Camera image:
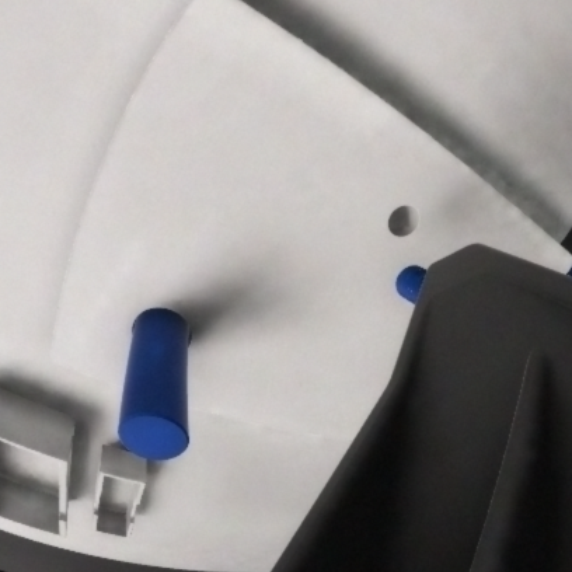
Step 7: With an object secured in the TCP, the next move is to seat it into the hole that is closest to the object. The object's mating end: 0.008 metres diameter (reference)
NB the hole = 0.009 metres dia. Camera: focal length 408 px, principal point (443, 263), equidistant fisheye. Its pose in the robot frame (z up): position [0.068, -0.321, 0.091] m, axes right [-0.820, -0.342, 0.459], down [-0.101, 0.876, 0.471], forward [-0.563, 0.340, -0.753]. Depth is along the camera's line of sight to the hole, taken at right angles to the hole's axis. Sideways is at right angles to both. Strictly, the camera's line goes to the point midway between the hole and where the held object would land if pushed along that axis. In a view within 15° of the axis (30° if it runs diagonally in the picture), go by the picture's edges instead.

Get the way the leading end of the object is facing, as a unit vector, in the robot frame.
[0.03, 0.26, -0.97]
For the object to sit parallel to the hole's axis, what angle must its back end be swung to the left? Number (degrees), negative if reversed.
13
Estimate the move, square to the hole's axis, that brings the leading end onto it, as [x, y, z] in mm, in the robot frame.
[-4.8, -7.3, 0.0]
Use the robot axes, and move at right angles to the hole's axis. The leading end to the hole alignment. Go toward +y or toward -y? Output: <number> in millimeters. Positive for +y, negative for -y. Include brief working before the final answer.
Move to the right ≈ 8.7 mm, along [-0.57, -0.82, 0.00]
Move away from the viewer ≈ -0.3 mm, along [-0.82, 0.57, 0.00]
y: 8.7 × -0.82 + -0.3 × 0.57 = -7.3 mm
Answer: -7.3
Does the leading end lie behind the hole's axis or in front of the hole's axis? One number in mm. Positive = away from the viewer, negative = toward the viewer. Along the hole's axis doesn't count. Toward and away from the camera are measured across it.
0.3
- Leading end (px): (410, 281)
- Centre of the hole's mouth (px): (404, 221)
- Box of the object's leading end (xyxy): [395, 264, 425, 297]
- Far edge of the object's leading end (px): (420, 291)
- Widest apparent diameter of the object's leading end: 35 px
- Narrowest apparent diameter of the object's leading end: 29 px
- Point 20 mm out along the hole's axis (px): (437, 254)
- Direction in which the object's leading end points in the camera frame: [-0.55, -0.24, 0.80]
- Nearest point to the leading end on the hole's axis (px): (438, 255)
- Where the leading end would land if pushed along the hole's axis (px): (380, 243)
